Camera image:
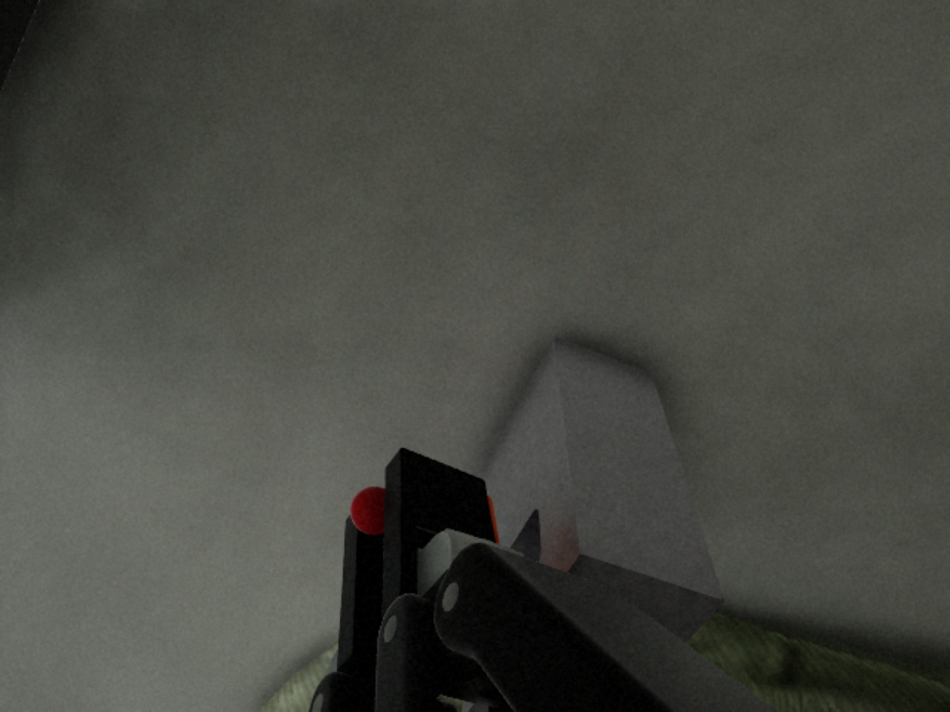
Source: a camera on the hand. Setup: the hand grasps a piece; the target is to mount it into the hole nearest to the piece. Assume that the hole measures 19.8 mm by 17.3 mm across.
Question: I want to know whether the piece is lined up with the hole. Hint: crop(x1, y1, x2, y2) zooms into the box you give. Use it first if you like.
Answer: crop(270, 402, 580, 712)
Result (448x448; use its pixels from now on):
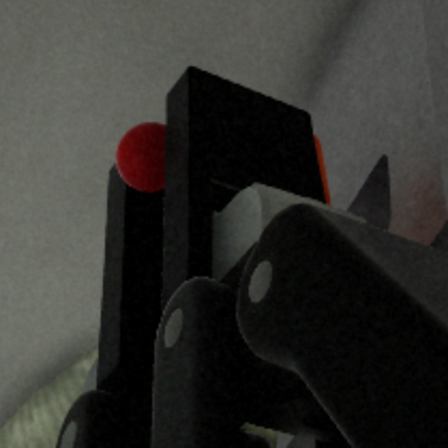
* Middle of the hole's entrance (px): [363, 226]
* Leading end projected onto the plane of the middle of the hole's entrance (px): [369, 228]
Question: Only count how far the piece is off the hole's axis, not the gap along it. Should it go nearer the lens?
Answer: No
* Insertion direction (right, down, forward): [0.92, 0.34, 0.18]
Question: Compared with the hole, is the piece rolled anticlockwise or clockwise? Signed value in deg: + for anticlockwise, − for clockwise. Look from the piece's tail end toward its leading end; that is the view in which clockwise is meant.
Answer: 0
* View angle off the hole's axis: 71°
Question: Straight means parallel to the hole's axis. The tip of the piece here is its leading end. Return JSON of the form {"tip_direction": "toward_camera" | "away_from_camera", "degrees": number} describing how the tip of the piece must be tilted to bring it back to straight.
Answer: {"tip_direction": "toward_camera", "degrees": 14}
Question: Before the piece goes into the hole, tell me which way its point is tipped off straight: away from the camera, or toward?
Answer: Away
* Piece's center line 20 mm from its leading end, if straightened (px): [178, 167]
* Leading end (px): [300, 206]
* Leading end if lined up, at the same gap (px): [295, 204]
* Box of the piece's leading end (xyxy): [265, 132, 339, 281]
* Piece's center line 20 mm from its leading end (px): [186, 168]
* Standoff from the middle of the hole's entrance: 11.7 mm
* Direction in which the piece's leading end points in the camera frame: [0.84, 0.38, 0.39]
